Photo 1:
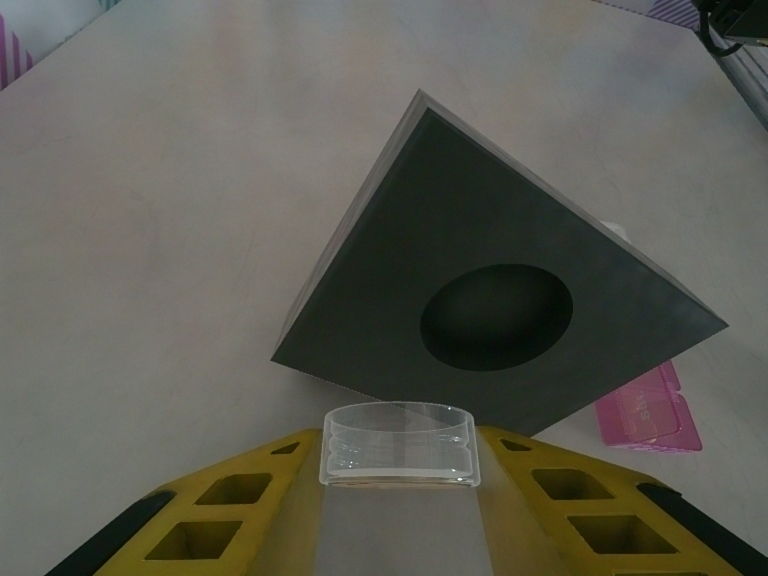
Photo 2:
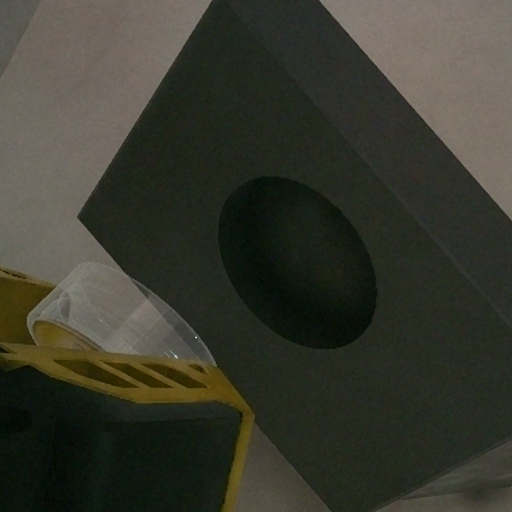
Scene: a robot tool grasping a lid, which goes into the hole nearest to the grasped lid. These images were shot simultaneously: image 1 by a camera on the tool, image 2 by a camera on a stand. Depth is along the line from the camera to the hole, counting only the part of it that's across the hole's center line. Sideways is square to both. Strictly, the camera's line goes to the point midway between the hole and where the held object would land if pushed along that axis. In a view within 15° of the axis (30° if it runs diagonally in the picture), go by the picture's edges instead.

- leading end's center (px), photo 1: [398, 419]
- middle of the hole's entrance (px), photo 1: [494, 325]
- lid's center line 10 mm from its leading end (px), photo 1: [398, 461]
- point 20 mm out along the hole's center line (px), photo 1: [516, 389]
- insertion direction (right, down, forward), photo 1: [0.01, -0.62, 0.78]
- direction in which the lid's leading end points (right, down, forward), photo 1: [0.01, -0.84, 0.54]
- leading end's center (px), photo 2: [147, 327]
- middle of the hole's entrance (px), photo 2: [293, 266]
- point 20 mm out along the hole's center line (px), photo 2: [232, 313]
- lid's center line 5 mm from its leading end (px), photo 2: [131, 344]
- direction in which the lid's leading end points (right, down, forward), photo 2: [0.52, -0.67, 0.53]
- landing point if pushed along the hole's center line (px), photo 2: [196, 292]
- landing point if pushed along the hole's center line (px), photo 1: [397, 370]
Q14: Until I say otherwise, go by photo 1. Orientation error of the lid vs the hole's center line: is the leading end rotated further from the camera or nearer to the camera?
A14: nearer
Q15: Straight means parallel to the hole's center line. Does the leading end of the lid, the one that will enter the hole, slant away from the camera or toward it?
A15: toward
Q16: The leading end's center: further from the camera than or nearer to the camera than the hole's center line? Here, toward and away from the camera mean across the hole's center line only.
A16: further
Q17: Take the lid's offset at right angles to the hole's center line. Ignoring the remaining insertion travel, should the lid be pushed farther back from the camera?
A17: No.
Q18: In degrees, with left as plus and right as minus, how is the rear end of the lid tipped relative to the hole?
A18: +4°
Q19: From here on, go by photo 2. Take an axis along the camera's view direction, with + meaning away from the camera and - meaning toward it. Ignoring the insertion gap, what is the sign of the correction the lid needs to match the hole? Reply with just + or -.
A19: -
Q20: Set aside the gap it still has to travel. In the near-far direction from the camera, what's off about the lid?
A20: It's too far from the camera.
